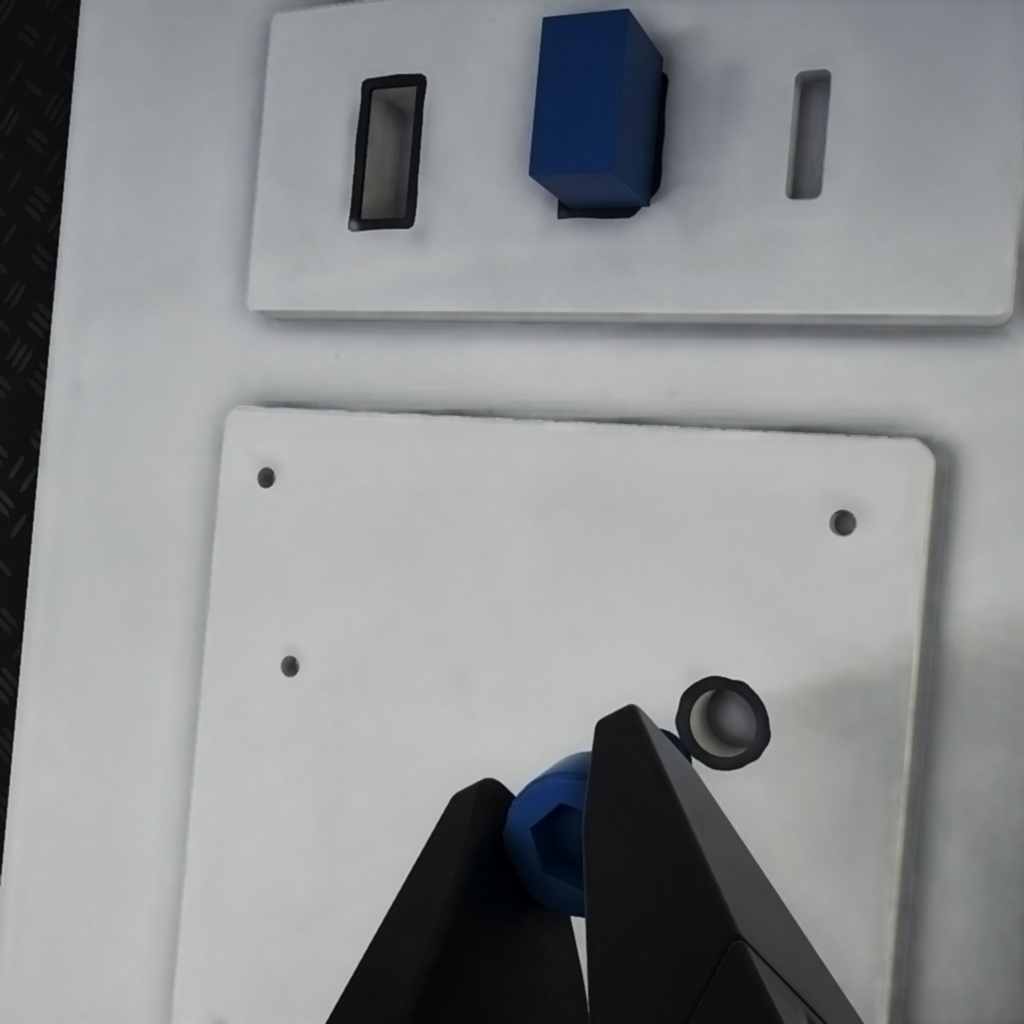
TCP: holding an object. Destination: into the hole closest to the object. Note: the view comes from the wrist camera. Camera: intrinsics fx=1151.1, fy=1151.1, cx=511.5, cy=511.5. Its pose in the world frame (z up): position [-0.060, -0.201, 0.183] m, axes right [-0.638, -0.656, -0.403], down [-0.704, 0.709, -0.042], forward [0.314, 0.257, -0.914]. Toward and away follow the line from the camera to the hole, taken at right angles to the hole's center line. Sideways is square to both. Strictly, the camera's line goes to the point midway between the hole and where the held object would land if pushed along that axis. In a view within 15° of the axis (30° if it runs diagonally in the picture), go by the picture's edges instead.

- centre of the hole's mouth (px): (721, 723)
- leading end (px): (655, 763)
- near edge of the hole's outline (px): (751, 707)
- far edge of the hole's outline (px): (692, 739)
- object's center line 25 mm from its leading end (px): (582, 834)
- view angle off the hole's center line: 16°
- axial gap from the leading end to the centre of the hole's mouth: 32 mm
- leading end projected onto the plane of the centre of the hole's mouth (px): (724, 726)

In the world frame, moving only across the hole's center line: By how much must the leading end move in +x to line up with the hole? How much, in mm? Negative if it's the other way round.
0

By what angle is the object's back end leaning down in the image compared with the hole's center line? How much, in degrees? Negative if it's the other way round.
5

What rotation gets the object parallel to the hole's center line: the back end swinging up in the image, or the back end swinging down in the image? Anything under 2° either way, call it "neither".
up

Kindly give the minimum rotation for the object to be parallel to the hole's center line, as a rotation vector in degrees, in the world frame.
[2, 5, 0]

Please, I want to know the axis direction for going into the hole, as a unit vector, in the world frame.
[0.00, 0.00, -1.00]

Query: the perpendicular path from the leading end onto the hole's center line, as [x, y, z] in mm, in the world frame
[0.5, 0.1, 0.0]
